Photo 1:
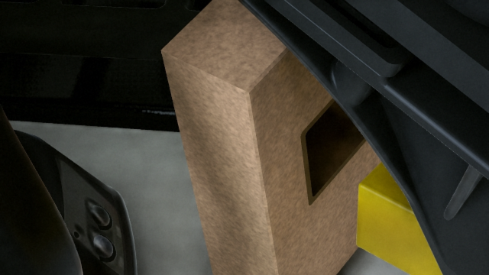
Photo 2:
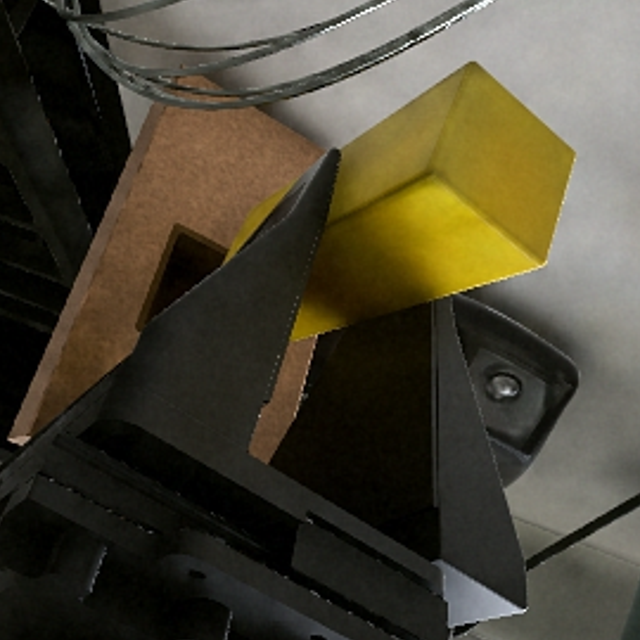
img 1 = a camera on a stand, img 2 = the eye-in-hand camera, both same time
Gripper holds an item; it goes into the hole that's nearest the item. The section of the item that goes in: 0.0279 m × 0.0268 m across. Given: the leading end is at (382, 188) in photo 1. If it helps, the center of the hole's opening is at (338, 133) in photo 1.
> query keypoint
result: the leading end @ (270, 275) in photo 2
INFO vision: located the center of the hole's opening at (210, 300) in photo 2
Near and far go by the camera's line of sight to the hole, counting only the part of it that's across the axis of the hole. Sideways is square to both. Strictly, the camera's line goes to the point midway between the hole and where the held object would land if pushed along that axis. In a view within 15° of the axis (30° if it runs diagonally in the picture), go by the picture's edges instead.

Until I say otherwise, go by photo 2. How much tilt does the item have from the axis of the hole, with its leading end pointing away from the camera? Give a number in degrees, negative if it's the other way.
0
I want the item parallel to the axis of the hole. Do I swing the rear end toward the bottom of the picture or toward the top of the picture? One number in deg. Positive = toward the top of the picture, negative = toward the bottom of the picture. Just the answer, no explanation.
1
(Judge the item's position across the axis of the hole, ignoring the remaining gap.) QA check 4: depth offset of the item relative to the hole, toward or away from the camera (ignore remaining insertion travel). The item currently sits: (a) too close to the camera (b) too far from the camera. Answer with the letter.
b
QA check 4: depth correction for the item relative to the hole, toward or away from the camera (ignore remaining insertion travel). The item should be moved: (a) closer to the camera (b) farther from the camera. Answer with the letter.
a
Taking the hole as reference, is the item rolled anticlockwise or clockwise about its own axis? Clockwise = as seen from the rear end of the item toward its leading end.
clockwise
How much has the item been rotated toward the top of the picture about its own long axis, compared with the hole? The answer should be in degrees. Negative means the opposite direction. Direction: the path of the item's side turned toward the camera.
8
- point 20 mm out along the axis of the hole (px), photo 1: (393, 159)
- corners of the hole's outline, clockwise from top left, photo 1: (365, 66), (369, 132), (312, 198), (305, 134)
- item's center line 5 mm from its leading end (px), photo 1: (396, 195)
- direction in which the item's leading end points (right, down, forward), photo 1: [-0.78, -0.41, 0.47]
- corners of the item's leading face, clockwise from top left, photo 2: (249, 208), (326, 264), (292, 343), (208, 287)
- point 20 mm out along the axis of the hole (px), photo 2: (241, 284)
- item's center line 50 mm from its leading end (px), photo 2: (389, 218)
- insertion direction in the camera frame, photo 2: [-0.43, 0.23, 0.87]
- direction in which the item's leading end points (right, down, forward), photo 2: [-0.45, 0.22, 0.87]
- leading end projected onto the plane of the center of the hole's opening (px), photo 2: (237, 292)
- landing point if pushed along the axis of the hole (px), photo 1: (326, 161)
